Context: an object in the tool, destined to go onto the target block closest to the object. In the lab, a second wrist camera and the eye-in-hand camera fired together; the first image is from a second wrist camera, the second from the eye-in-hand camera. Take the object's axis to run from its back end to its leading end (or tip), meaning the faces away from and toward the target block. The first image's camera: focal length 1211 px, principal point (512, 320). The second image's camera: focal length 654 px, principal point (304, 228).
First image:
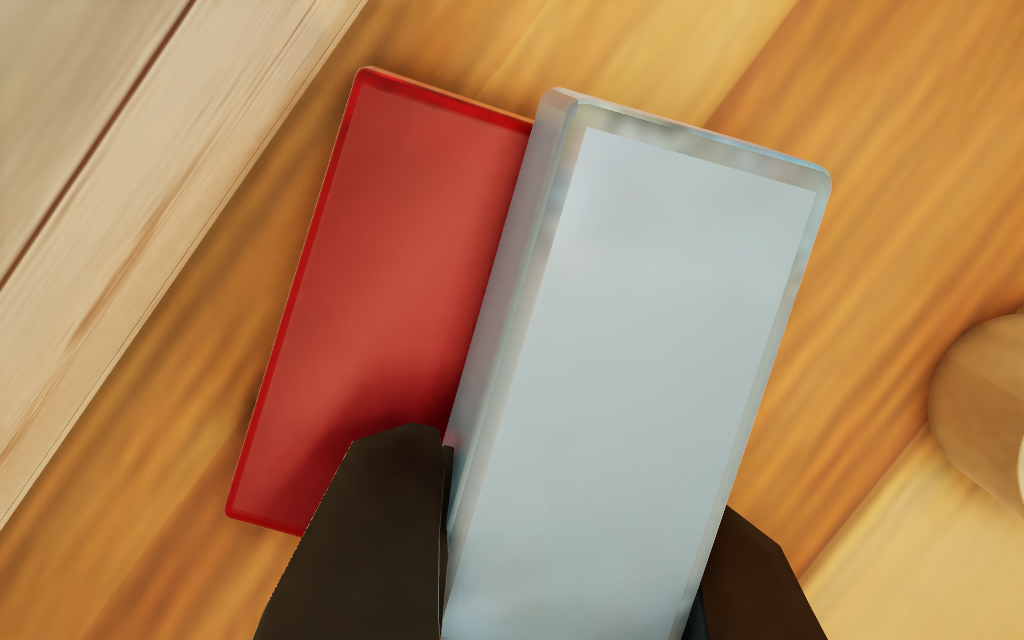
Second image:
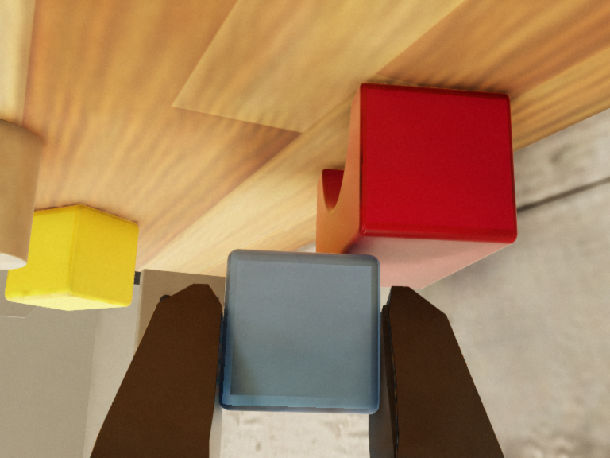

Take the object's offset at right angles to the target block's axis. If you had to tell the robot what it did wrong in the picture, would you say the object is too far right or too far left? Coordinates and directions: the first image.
I'd say it's too far right.
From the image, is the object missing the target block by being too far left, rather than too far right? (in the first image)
No
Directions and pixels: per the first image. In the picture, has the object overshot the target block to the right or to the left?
It has overshot to the right.
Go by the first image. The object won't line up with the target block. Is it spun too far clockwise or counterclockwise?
It's spun 3° too far counterclockwise.
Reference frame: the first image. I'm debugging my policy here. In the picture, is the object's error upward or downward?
Downward
